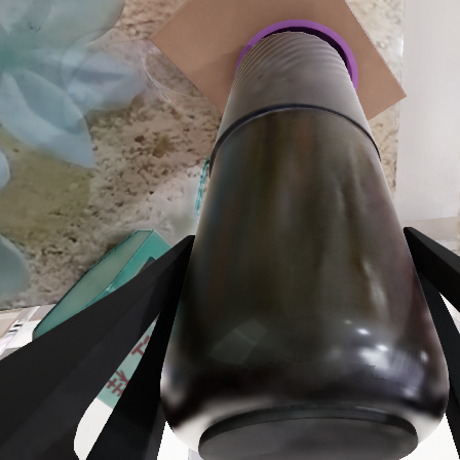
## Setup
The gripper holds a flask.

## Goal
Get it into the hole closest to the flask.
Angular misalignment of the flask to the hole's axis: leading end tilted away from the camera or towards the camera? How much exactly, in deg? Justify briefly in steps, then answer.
If it were straight, the flask would be seen about 21° from end-on
It's seen about 25° from end-on
Its rear end leans 25 - 21 = 4° away from the camera, so its leading end points towards the camera
=> Towards, 4°
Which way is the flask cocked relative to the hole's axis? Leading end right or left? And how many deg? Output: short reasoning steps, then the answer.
Leading end at (291, 88)
50 mm back along its center line: (293, 126)
If it were straight, that would be at (293, 121)
The difference has a component of 0.4 px left
At about 1.77 px/mm, that's 0.4 / 1.77 = 0.2 mm
Its rear end leans asin(0.2 / 50) = 0° that way
=> 0°
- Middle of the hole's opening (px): (296, 84)
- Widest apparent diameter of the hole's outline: 112 px
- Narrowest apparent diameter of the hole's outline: 106 px
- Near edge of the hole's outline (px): (293, 26)
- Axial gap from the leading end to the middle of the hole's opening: 8.3 mm
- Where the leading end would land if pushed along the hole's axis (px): (291, 84)
